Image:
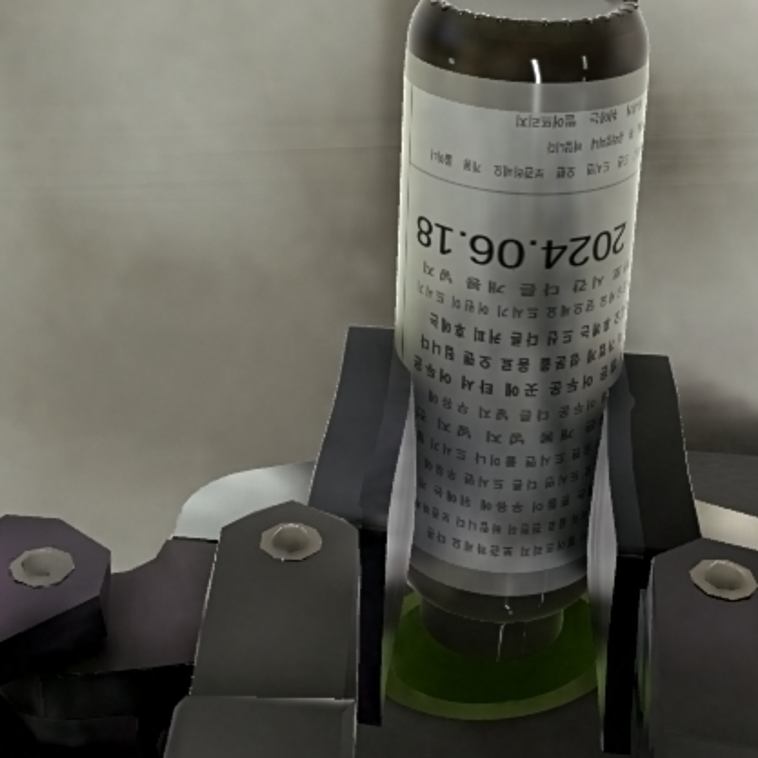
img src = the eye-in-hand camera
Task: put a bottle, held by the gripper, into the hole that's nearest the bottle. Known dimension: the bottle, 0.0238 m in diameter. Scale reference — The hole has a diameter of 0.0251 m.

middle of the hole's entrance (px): (494, 638)
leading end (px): (491, 614)
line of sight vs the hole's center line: 58.9 degrees
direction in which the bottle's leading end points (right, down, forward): [-0.03, 0.95, 0.32]
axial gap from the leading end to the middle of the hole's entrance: 4.0 mm
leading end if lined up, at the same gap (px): (491, 606)
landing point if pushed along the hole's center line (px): (495, 645)

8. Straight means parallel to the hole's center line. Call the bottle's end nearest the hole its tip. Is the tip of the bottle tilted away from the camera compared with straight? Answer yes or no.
yes

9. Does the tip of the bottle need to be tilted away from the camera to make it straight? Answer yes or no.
no

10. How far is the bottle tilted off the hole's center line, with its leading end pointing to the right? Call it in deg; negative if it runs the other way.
-8.8

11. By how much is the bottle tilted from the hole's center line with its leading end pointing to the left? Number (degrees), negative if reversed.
8.8

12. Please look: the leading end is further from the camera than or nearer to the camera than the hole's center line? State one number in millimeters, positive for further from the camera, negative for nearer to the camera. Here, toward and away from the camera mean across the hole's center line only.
-1.5
